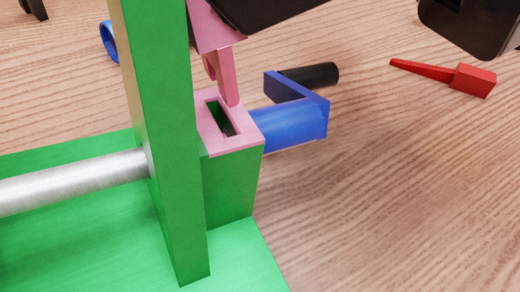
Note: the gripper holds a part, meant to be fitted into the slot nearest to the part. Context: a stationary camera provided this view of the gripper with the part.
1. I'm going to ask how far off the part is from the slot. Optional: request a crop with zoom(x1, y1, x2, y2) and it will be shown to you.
zoom(90, 0, 310, 220)
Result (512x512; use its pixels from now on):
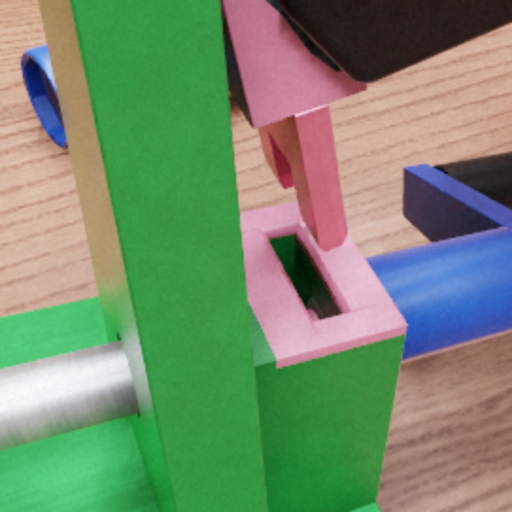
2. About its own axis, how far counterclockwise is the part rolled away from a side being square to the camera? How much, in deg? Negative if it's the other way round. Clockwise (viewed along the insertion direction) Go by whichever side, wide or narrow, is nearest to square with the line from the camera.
15
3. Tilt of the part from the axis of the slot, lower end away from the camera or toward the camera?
Away
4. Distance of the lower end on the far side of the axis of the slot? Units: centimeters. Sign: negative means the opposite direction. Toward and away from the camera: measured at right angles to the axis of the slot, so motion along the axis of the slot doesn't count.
0.0
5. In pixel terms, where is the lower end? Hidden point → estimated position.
(307, 208)
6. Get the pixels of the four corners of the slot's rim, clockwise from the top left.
(263, 230), (296, 223), (347, 309), (311, 318)
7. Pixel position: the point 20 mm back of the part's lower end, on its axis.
(283, 87)
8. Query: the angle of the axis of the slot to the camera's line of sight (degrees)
48 deg
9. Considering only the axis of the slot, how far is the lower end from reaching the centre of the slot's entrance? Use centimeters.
1.1 cm
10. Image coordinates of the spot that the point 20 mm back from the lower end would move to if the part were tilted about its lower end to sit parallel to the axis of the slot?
(312, 78)
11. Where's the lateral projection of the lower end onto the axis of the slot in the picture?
(305, 210)
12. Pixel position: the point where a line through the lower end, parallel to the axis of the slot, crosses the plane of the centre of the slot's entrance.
(305, 266)
